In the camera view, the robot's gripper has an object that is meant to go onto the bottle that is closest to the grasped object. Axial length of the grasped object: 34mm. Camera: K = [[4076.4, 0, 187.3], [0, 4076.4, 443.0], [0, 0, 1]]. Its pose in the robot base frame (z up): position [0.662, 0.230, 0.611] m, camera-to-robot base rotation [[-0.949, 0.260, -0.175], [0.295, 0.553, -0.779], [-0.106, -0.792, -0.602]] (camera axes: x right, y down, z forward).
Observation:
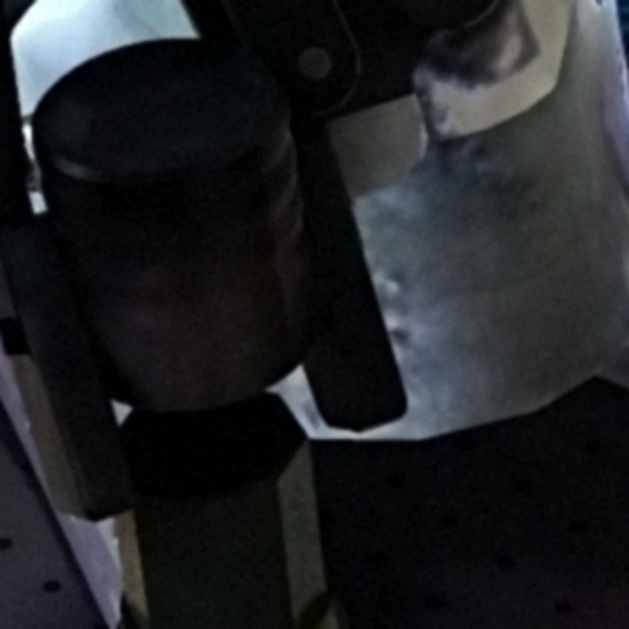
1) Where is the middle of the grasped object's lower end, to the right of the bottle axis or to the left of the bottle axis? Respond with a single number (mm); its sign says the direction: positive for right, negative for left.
0.5
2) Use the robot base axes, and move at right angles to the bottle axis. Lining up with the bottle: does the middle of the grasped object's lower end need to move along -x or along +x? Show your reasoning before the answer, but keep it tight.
Move right ≈ -0.5 mm, along [-0.97, 0.23, 0.00]
Move to the far side ≈ -3.5 mm, along [-0.23, -0.97, 0.00]
x: -0.5 × -0.97 + -3.5 × -0.23 = 1.3 mm
So: +x
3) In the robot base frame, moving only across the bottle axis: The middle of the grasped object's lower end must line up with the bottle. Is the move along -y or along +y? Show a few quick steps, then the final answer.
Move right ≈ -0.5 mm, along [-0.97, 0.23, 0.00]
Move to the far side ≈ -3.5 mm, along [-0.23, -0.97, 0.00]
y: -0.5 × 0.23 + -3.5 × -0.97 = 3.3 mm
So: +y
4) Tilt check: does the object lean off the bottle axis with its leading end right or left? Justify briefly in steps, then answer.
Leading end at (195, 335)
30 mm back along its center line: (161, 133)
If it were straight, that would be at (169, 132)
The difference has a component of 8.3 px left
At about 8.39 px/mm, that's 8.3 / 8.39 = 1.0 mm
Its top leans asin(1.0 / 30) = 2° that way, so its leading end points right
So: Right
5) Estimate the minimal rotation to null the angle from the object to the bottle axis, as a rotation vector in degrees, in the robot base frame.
[0, -2, 0]
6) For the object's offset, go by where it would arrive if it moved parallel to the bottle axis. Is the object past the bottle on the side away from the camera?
Yes
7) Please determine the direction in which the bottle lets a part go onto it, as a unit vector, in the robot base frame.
[0.00, 0.00, -1.00]
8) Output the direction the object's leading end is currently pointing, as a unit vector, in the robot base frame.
[-0.03, 0.00, -1.00]
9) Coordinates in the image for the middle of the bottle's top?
(205, 442)
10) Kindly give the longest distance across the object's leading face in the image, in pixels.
250
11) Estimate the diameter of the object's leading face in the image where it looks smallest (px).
145
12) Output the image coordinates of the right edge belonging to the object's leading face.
(319, 315)
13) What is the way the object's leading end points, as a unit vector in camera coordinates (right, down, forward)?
[0.14, 0.78, 0.61]
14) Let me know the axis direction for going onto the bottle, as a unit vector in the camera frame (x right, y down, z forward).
[0.11, 0.79, 0.60]
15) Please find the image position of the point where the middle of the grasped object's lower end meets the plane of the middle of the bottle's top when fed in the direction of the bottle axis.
(207, 425)
